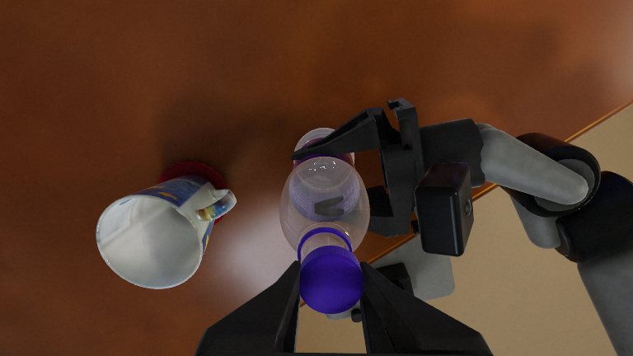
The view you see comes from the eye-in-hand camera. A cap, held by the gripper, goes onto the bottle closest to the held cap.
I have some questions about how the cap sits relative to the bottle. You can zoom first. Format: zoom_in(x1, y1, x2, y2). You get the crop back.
zoom_in(270, 210, 380, 320)
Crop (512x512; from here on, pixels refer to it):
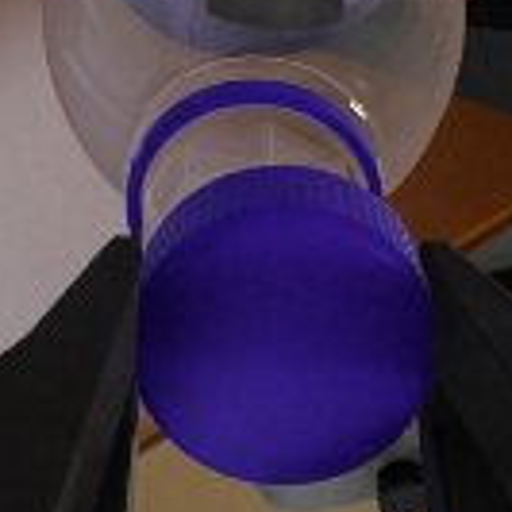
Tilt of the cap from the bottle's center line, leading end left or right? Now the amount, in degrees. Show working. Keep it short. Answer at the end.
Leading end at (280, 295)
10 mm back along its center line: (284, 350)
If it were straight, that would be at (282, 357)
The difference has a component of 1.9 px right
At about 10.39 px/mm, that's 1.9 / 10.39 = 0.2 mm
Its tail end leans asin(0.2 / 10) = 1° that way, so its leading end points left
Answer: left, 1°
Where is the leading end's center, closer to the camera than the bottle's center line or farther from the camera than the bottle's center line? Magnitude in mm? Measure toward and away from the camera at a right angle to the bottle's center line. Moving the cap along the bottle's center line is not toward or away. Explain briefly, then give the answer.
Leading end at (280, 295), bottle at (254, 259)
Gap along the axis ≈ 6.6 mm
Pushed straight on, it lands at (278, 258)
Its miss has a component of 0.0 px closer to the camera
Scale that way ≈ 8.1 px/mm
Offset = 0.0 / 8.1 = 0.0 mm
Answer: 0.0 mm
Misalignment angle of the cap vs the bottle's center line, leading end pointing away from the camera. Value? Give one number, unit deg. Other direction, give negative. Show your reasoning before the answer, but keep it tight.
If it were straight, the cap would be seen about 35° from end-on
It's seen about 31° from end-on
Its tail end leans 35 - 31 = 4° closer to the camera, so its leading end points farther from the camera
Answer: 4
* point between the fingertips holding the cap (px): (277, 288)
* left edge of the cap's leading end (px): (135, 299)
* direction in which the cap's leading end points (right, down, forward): [0.00, -0.25, 0.97]
